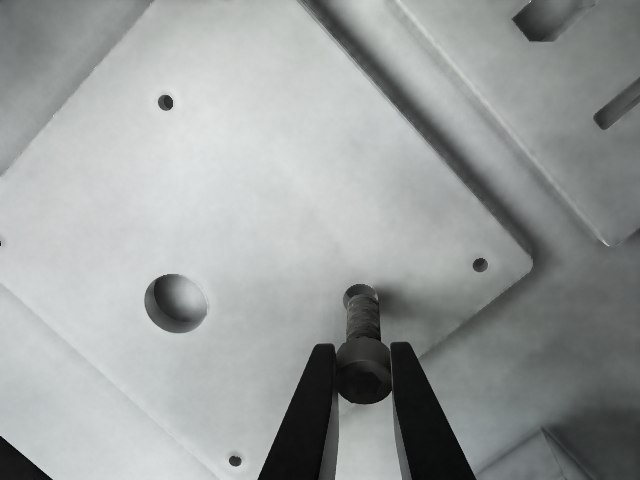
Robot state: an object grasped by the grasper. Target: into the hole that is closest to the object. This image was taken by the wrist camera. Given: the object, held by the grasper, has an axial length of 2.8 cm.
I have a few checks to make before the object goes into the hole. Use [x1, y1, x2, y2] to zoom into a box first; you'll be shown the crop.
[310, 240, 450, 380]
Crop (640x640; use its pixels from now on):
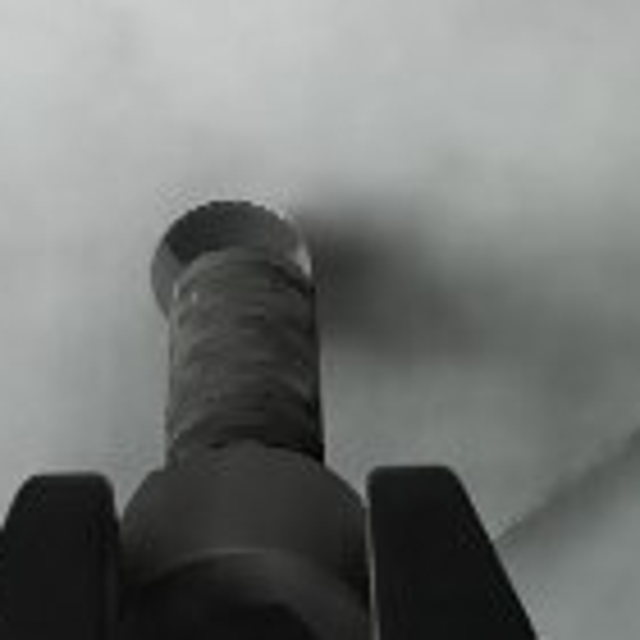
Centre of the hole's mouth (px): [231, 275]
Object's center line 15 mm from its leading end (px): [245, 472]
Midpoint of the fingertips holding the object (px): [215, 519]
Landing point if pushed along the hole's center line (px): [242, 270]

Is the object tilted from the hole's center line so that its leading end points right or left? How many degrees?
1° left

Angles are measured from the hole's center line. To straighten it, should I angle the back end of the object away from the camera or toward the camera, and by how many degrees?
Toward the camera, 12 degrees

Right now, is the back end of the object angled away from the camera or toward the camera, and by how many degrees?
Away from the camera, 12 degrees
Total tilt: 12°
